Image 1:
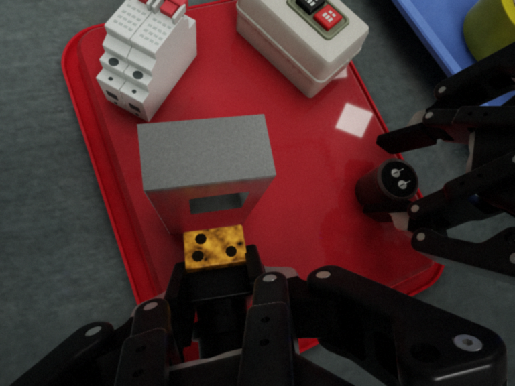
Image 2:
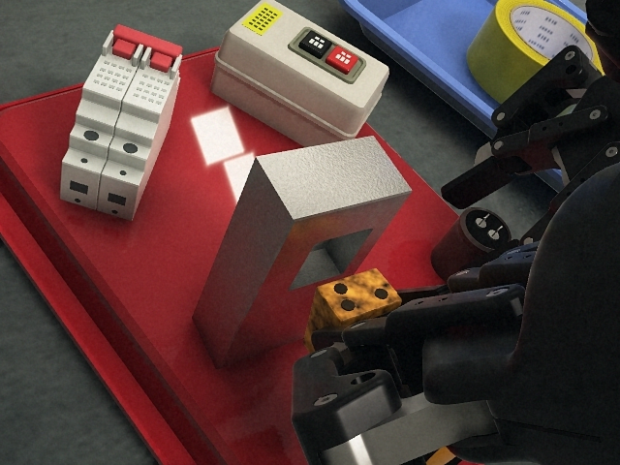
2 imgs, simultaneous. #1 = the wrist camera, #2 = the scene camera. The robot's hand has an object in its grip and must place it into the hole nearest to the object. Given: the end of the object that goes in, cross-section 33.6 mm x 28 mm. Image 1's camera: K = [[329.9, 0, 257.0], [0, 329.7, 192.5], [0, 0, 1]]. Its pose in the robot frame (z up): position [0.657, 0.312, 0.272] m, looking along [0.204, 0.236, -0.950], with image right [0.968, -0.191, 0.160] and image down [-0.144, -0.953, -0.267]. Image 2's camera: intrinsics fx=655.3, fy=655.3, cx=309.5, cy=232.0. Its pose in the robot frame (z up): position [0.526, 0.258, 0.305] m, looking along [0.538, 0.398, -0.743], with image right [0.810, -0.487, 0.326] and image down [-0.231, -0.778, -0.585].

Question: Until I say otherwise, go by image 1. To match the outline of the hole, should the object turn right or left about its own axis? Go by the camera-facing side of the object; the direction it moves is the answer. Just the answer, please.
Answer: Right
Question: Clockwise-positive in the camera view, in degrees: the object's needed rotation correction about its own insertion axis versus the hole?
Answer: 3°
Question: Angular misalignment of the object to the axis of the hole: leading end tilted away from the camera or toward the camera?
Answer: Away
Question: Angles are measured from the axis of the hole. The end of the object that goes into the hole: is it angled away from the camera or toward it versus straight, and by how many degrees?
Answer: Away from the camera, 14°
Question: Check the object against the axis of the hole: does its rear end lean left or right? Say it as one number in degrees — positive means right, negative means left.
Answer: -1
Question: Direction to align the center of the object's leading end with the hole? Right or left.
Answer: Right
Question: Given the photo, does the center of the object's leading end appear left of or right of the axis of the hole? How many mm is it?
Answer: 4.5 mm left
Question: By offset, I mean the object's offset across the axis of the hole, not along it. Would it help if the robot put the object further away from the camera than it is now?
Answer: No
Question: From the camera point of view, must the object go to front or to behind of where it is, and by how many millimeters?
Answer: To front, 5.0 mm
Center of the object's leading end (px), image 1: [214, 240]
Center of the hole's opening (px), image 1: [218, 203]
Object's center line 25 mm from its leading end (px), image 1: [220, 288]
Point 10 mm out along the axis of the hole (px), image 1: [221, 222]
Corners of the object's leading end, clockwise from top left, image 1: [182, 231], [242, 223], [240, 247], [190, 254]
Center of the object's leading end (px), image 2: [338, 305]
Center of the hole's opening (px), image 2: [330, 259]
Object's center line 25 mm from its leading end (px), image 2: [374, 352]
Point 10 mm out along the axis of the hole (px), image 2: [342, 280]
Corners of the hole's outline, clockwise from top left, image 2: [315, 243], [374, 226], [342, 273], [287, 291]
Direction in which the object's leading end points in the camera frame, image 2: [-0.50, -0.63, 0.59]
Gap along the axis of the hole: 17.5 mm
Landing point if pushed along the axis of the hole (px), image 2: [317, 269]
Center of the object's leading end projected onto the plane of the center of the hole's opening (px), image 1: [209, 207]
